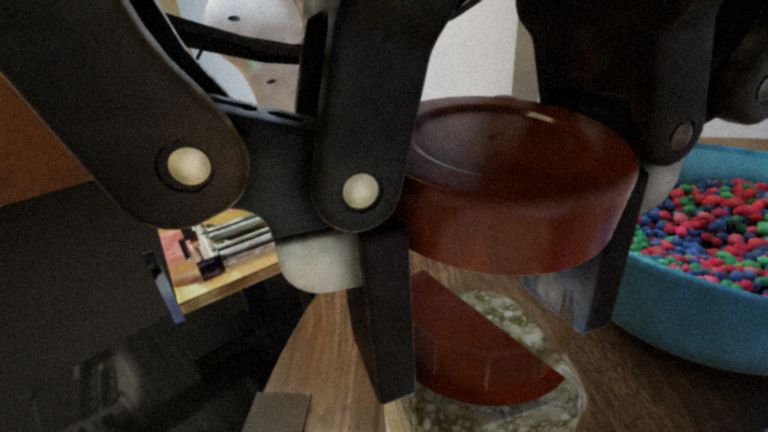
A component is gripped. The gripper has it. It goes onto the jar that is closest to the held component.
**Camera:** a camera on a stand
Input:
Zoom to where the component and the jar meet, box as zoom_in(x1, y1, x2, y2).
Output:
zoom_in(320, 72, 680, 432)
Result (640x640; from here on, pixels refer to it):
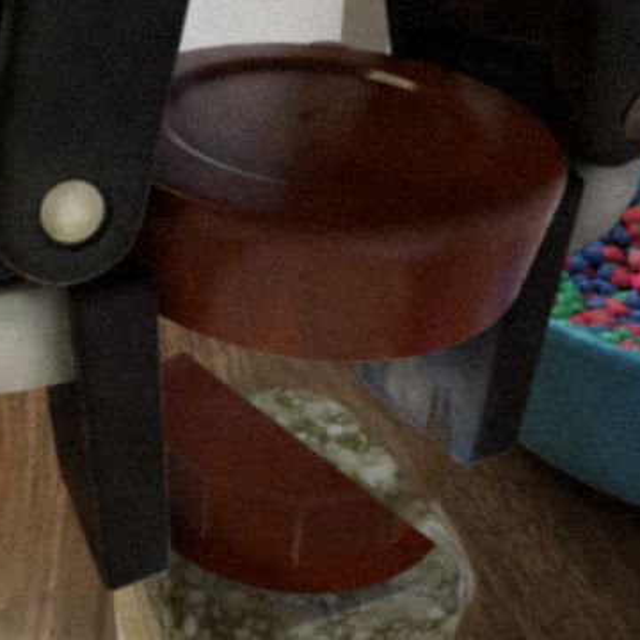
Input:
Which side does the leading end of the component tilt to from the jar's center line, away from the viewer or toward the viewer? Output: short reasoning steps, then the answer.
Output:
Leading end at [290, 217]
10 mm back along its center line: [306, 131]
If it were straight, that would be at [298, 127]
The difference has a component of 2.9 px toward the viewer
At about 3.23 px/mm, that's 2.9 / 3.23 = 0.9 mm
Its back end leans asin(0.9 / 10) = 5° that way, so its leading end points away from the viewer
So: away
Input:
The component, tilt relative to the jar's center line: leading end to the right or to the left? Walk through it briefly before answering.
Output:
Leading end at [290, 217]
10 mm back along its center line: [306, 131]
If it were straight, that would be at [298, 127]
The difference has a component of 8.5 px to the right
At about 10.43 px/mm, that's 8.5 / 10.43 = 0.8 mm
Its back end leans asin(0.8 / 10) = 5° that way, so its leading end points to the left
So: left
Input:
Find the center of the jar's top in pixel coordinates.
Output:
[281, 379]
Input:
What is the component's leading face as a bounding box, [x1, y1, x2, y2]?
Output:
[85, 130, 521, 365]
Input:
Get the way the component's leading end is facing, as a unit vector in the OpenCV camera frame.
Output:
[0.00, 0.82, 0.58]
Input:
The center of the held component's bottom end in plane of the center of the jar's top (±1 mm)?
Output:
no
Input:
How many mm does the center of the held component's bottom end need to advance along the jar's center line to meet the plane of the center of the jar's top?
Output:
22.4 mm
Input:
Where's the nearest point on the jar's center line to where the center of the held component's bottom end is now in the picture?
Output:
[295, 217]
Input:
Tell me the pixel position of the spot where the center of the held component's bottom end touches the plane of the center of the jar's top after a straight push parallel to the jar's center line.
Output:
[277, 379]
